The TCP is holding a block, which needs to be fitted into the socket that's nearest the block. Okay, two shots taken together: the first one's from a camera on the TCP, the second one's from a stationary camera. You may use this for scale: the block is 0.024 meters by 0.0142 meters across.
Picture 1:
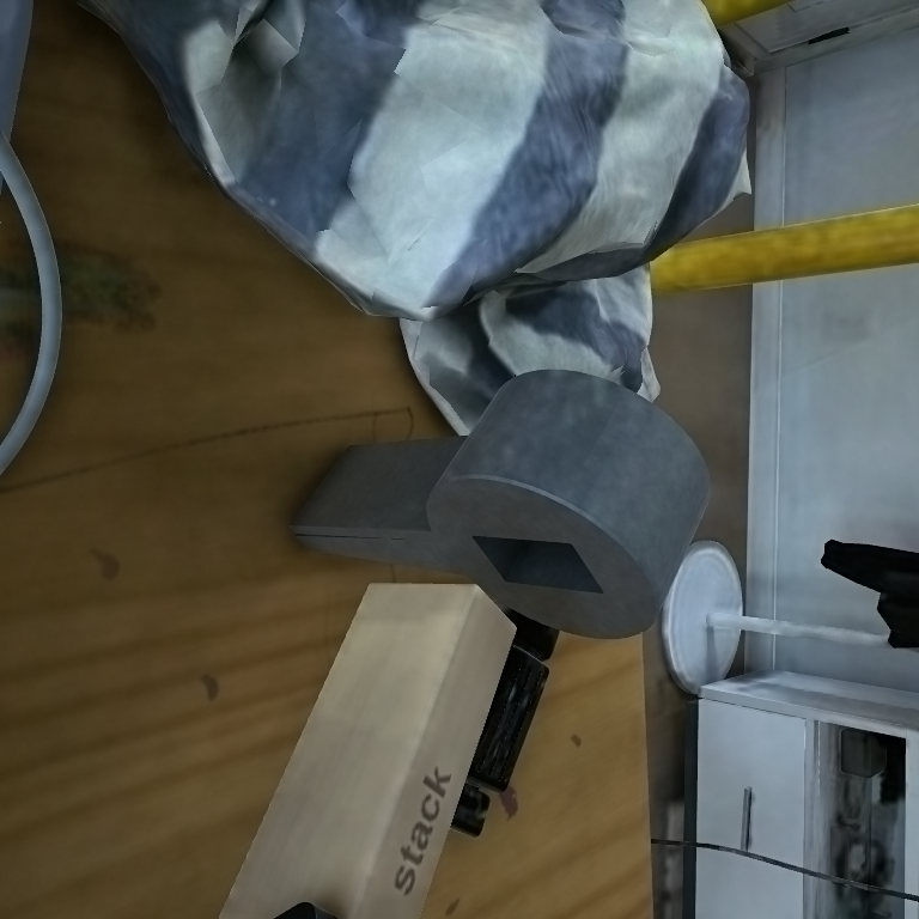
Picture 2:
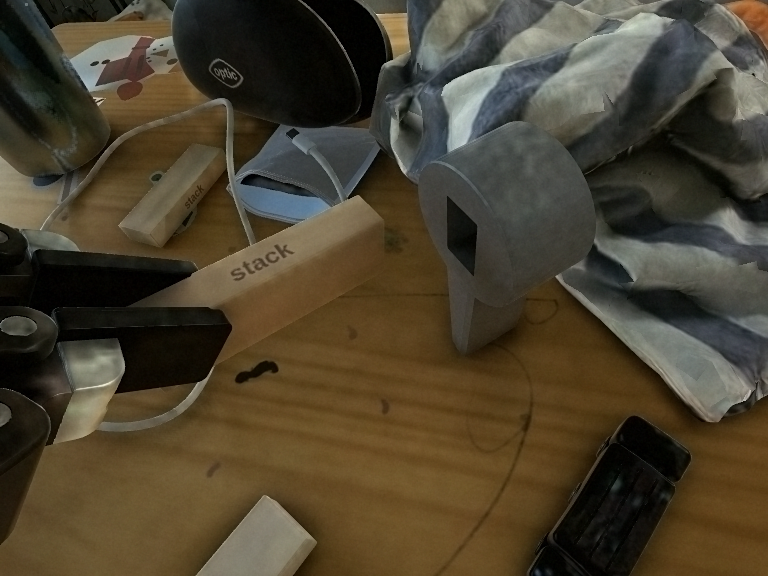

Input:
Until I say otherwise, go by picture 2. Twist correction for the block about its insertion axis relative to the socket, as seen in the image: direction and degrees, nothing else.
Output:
counterclockwise 2°

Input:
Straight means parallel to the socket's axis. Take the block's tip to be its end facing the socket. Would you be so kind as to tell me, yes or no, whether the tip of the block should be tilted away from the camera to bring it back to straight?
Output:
No

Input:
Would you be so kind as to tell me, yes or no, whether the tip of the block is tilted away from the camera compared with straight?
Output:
Yes

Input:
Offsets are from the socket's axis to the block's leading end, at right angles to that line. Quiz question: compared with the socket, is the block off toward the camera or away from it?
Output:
Away from it

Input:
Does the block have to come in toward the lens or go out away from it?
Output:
in

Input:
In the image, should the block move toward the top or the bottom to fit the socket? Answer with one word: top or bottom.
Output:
bottom

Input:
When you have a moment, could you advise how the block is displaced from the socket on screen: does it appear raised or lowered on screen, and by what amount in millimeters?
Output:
Raised, 14 mm
